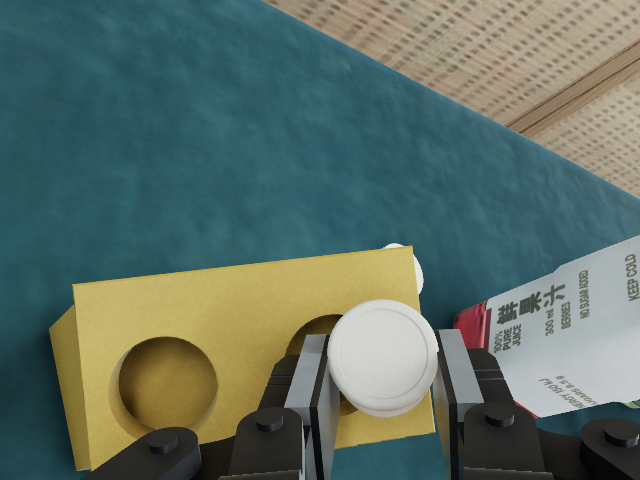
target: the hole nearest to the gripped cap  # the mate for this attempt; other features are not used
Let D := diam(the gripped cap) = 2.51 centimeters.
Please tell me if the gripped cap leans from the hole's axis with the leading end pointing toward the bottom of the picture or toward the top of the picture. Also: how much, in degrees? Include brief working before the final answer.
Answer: Leading end at (383, 368)
20 mm back along its center line: (382, 356)
If it were straight, that would be at (406, 380)
The difference has a component of 23.7 px toward the top of the picture
At about 4.34 px/mm, that's 23.7 / 4.34 = 5.5 mm
Its back end leans asin(5.5 / 20) = 16° that way, so its leading end points toward the bottom of the picture
So: 16° down
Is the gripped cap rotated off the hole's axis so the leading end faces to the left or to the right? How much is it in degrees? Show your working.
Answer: Leading end at (383, 368)
20 mm back along its center line: (382, 356)
If it were straight, that would be at (406, 380)
The difference has a component of 21.6 px to the left
At about 4.16 px/mm, that's 21.6 / 4.16 = 5.2 mm
Its back end leans asin(5.2 / 20) = 15° that way, so its leading end points to the right
So: 15° right
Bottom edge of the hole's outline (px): (334, 417)
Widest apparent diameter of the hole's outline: 103 px
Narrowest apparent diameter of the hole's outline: 99 px
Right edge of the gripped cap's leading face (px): (431, 365)
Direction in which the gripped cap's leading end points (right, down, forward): [0.11, 0.33, 0.94]
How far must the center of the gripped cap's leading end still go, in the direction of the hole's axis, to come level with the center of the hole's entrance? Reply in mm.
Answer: Can't tell exactly from nearly end-on: roughly 0 to 16 mm. A side view would help.
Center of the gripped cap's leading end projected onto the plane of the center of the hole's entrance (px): (374, 363)
